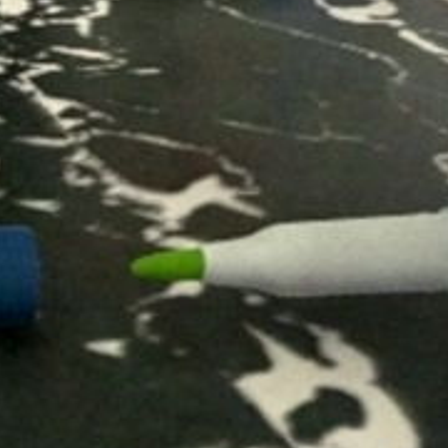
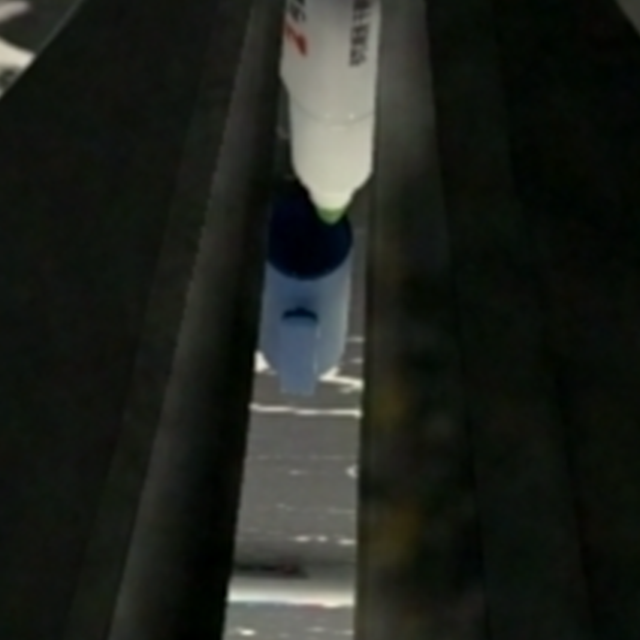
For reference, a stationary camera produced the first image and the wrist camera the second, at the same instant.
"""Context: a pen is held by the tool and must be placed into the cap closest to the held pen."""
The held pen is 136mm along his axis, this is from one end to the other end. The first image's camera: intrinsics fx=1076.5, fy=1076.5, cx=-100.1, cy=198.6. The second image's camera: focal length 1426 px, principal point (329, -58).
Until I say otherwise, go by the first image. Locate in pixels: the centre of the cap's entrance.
(28, 274)
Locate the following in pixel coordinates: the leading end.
(131, 268)
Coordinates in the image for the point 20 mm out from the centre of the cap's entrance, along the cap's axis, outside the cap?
(202, 270)
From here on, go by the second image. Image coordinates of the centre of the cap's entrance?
(306, 235)
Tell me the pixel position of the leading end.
(329, 216)
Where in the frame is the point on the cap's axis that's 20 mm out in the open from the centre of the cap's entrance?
(309, 165)
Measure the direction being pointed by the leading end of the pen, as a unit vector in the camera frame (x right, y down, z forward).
[-0.02, 0.51, 0.86]
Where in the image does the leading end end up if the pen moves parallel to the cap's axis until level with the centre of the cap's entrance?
(327, 252)
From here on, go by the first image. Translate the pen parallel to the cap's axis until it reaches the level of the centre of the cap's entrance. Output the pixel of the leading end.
(34, 270)
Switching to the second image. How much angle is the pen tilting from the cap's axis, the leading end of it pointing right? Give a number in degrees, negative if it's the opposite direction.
0
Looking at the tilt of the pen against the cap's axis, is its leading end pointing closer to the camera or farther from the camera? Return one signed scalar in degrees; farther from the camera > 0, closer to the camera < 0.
+1
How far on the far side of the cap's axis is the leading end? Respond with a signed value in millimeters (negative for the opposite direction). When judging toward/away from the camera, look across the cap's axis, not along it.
-1.8
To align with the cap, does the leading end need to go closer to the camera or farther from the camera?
farther
